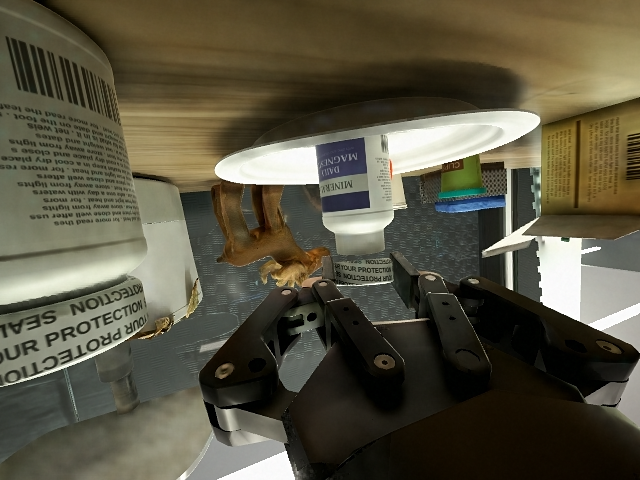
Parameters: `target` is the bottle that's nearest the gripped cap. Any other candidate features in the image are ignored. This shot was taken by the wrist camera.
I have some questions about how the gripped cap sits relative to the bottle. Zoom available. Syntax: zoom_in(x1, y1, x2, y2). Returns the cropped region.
zoom_in(310, 210, 410, 310)
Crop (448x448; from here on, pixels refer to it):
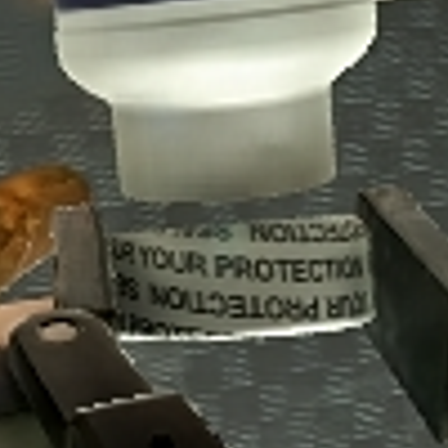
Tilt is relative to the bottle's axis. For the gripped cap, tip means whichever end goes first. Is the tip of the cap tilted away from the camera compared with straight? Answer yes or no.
yes
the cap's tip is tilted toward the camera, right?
no
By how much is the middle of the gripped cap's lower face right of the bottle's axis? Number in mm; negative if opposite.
0.0
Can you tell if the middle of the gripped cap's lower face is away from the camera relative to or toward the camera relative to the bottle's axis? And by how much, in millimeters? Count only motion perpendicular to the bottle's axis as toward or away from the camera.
Unclear from this view: somewhere between 12.0 mm toward and 4.0 mm away. A closer look or another angle would help.
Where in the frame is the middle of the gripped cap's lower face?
(230, 225)
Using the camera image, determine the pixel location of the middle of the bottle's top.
(226, 181)
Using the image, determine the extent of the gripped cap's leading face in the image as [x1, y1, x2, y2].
[102, 214, 363, 235]
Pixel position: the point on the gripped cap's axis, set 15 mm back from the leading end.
(240, 325)
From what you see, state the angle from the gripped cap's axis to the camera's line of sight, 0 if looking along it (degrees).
89°
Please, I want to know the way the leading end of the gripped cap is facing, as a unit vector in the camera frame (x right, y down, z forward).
[-0.08, -0.99, 0.11]
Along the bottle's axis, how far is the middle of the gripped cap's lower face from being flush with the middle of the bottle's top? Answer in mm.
6.6 mm
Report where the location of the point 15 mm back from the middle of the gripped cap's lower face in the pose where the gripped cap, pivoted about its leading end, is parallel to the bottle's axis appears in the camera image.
(239, 321)
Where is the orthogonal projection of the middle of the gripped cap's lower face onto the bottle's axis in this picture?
(230, 225)
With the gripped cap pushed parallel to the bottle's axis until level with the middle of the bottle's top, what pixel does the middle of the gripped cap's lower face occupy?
(226, 182)
